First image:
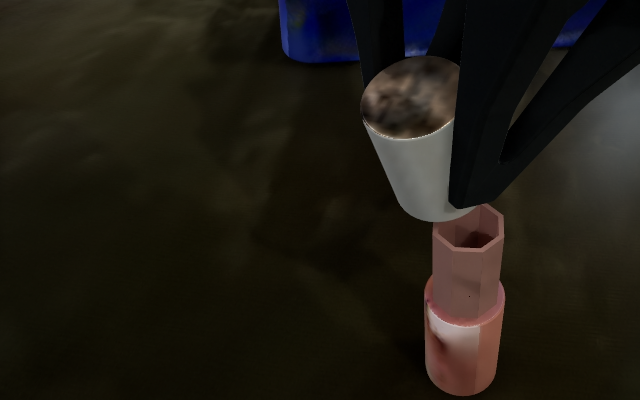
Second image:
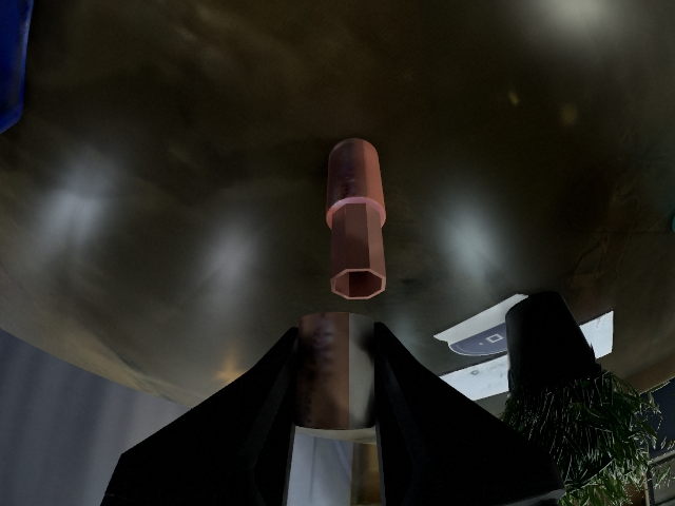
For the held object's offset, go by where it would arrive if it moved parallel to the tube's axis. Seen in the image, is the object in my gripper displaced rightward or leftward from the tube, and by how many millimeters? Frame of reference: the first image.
Leftward, 7.4 mm

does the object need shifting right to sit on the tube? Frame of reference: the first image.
yes

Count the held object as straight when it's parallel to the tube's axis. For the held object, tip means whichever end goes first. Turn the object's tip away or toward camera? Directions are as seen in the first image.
toward

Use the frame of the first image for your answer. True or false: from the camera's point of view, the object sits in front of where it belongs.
False

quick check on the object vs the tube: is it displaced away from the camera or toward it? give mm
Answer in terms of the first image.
away from the camera, 3.6 mm

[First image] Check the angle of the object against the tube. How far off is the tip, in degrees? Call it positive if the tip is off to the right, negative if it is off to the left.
+11°

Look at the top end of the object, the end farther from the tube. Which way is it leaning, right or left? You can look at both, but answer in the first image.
Left
